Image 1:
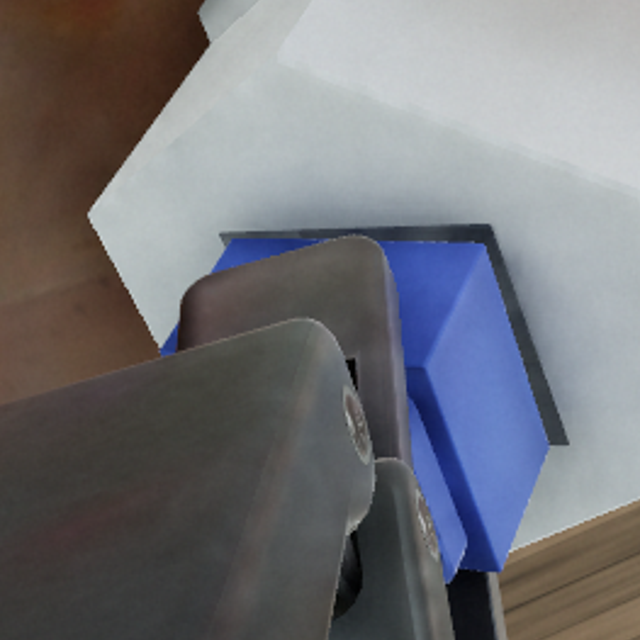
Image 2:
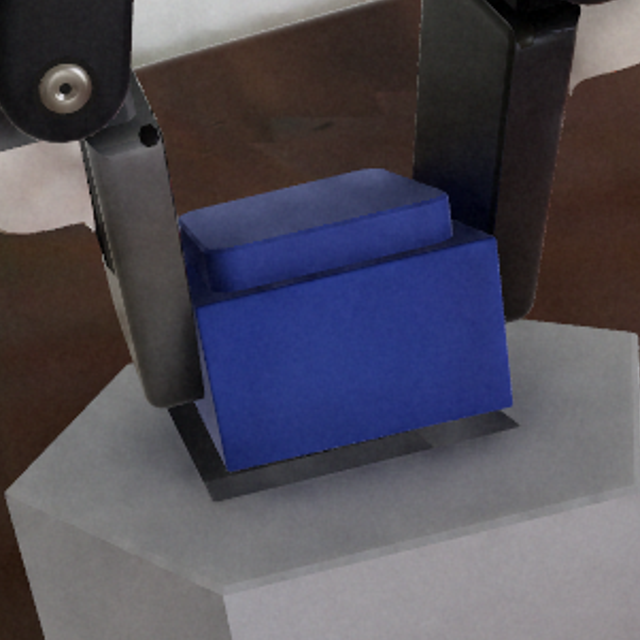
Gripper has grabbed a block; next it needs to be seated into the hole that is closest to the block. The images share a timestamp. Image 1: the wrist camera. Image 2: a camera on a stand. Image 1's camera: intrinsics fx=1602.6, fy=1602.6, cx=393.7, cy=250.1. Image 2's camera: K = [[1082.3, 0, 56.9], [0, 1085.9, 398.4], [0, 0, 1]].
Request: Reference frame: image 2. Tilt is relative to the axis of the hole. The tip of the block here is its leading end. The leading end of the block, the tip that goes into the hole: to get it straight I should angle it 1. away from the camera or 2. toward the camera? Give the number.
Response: 1
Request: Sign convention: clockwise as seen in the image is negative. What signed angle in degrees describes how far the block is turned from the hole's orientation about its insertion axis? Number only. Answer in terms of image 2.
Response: -2
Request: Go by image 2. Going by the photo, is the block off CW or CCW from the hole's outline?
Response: It's off 2° CW.
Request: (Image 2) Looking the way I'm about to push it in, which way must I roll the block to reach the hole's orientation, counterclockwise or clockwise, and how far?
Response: Counterclockwise, 2°.
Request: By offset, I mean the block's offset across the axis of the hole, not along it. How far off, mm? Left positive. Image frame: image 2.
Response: -1.6 mm
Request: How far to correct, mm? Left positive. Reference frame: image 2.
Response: 1.6 mm
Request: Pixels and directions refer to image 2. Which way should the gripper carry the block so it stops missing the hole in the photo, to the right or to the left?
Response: It should carry it to the left.
